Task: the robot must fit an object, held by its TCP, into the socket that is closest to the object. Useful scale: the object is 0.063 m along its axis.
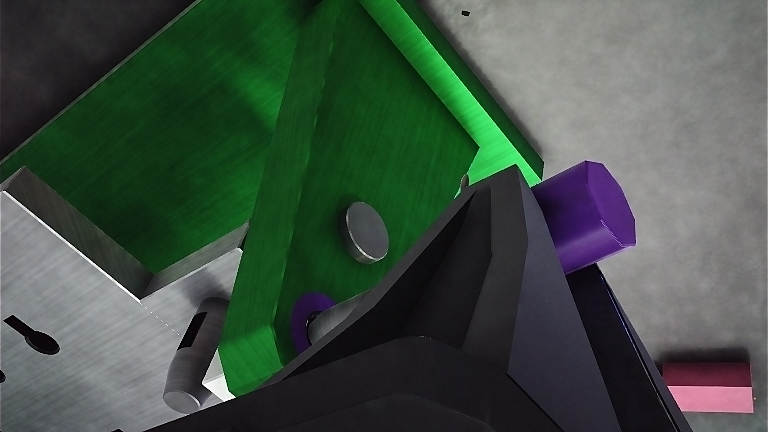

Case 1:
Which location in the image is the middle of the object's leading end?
(318, 336)

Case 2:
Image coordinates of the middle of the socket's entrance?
(323, 335)

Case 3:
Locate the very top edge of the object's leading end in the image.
(311, 320)

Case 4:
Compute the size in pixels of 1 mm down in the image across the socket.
5.1

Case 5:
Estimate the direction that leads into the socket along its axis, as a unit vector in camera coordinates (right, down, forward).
[-0.74, 0.39, 0.54]

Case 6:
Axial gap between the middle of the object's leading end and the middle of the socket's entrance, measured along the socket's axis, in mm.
2.6 mm

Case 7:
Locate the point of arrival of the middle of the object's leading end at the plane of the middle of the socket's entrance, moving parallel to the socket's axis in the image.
(308, 341)

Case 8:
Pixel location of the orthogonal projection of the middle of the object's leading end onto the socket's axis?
(333, 331)

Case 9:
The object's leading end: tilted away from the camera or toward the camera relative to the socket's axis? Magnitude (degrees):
0 degrees

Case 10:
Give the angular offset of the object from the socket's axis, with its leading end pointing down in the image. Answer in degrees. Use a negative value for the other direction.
0

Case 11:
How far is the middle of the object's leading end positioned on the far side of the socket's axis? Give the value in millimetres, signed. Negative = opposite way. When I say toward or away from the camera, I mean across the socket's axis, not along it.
-4.7

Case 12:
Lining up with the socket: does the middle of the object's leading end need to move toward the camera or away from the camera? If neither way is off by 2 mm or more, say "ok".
away

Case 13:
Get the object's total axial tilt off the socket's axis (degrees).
0 degrees
